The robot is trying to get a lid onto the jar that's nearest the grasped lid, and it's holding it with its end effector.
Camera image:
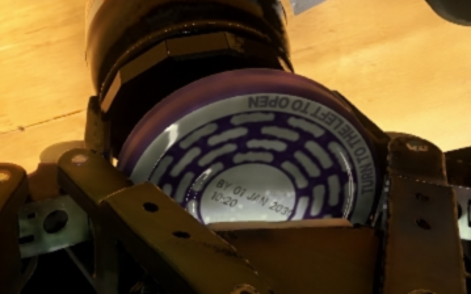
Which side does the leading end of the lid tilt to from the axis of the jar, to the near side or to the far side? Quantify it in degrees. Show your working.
If it were straight, the lid would be seen about 57° from end-on
It's seen about 39° from end-on
Its rear end leans 57 - 39 = 18° to the near side, so its leading end points to the far side
Answer: far side, 18°

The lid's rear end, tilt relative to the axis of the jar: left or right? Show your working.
Leading end at (240, 185)
10 mm back along its center line: (250, 209)
If it were straight, that would be at (248, 218)
The difference has a component of 3.3 px right
At about 4.12 px/mm, that's 3.3 / 4.12 = 0.8 mm
Its rear end leans asin(0.8 / 10) = 5° that way, so its leading end points left
Answer: right

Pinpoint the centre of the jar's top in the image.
(202, 126)

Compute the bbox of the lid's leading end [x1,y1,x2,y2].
[113, 67, 367, 278]

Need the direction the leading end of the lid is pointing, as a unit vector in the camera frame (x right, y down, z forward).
[-0.03, -0.43, 0.90]

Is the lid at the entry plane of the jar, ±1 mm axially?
no

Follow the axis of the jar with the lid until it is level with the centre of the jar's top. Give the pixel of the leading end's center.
(223, 121)
